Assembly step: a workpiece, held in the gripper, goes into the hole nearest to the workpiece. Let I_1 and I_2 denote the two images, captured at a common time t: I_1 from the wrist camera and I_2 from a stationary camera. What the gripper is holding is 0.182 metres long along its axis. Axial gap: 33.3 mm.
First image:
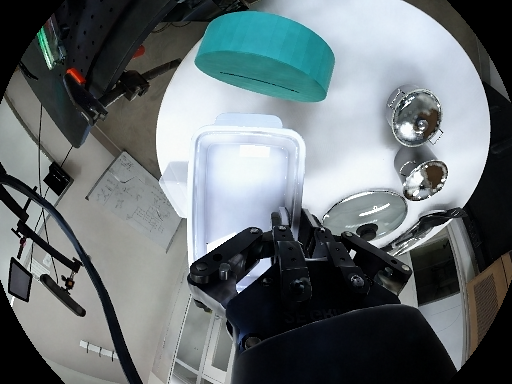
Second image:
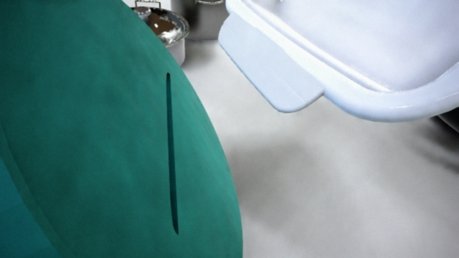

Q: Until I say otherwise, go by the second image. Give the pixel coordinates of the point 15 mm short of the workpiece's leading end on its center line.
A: [276, 37]
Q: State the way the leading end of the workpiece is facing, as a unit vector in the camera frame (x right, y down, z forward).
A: [-0.71, 0.67, 0.21]
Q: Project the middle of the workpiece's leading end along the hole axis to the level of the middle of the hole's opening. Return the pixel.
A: [154, 116]
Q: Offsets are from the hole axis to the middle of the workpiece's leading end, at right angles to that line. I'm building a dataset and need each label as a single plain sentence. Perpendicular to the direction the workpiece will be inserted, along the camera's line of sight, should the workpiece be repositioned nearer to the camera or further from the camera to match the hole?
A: It should be repositioned further from the camera.
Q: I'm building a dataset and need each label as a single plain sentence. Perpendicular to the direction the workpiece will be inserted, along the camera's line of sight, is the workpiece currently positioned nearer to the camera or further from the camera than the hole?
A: It is positioned nearer to the camera.
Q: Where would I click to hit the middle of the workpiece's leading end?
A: [241, 71]
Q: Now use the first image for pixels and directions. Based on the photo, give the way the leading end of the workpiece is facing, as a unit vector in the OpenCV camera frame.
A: [0.07, -0.99, -0.10]
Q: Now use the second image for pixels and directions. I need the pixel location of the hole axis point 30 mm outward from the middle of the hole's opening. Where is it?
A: [243, 95]
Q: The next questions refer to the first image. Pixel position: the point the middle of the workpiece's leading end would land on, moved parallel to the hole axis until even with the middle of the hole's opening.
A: [259, 78]
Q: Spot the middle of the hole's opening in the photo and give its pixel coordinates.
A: [259, 80]
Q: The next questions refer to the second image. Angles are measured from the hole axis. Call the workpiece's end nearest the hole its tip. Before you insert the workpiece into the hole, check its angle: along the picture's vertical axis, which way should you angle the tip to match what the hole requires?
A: Up
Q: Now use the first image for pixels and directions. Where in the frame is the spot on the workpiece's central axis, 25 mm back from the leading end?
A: [246, 141]
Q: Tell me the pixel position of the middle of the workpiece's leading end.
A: [249, 113]
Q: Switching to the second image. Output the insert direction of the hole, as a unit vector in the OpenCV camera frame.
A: [-0.89, 0.42, 0.21]
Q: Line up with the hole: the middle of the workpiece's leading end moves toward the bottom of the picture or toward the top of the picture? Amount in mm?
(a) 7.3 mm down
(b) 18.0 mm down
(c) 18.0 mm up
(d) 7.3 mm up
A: a
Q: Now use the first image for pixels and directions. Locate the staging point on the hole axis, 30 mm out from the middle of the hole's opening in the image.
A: [250, 110]
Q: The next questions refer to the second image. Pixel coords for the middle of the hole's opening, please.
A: [170, 131]
